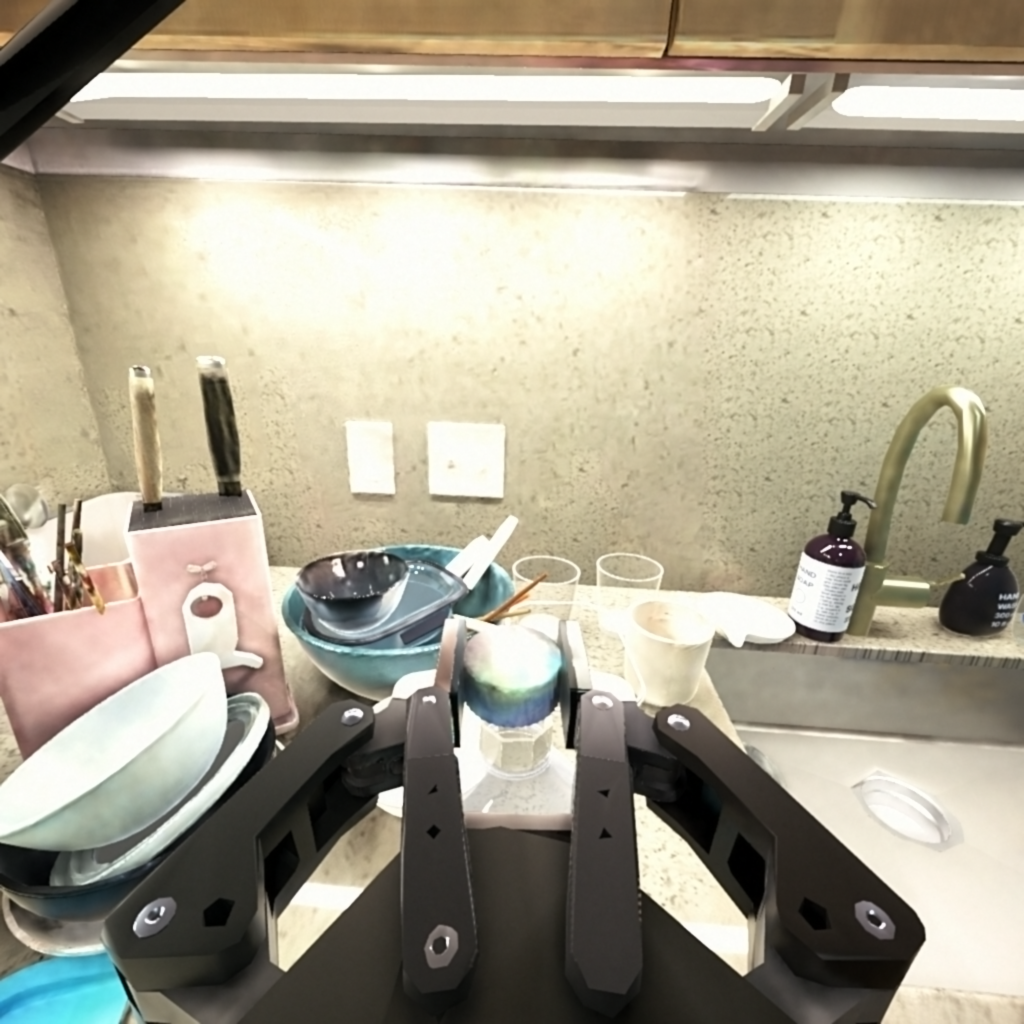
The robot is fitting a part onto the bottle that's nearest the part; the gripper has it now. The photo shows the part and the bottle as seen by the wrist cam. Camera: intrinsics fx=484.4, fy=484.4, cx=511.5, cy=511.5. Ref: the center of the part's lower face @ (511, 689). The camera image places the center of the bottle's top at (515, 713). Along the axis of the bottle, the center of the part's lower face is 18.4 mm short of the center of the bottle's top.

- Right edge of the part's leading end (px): (561, 692)
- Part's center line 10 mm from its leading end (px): (512, 666)
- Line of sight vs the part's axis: 46.9 degrees
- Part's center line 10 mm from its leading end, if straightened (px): (512, 664)
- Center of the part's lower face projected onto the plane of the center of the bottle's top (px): (509, 732)
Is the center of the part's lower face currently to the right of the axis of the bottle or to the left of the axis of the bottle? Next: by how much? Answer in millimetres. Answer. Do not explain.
1.9 mm left
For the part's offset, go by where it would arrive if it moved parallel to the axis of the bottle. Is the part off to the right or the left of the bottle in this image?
The left
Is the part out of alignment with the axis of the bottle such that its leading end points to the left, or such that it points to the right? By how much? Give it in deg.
0.2 degrees left
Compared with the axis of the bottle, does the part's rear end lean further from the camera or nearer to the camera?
Nearer
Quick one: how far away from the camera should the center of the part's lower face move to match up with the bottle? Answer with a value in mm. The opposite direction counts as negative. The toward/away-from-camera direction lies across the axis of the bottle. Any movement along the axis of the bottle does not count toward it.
9.2
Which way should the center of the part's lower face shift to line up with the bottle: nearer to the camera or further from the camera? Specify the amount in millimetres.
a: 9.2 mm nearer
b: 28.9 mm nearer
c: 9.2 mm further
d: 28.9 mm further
c
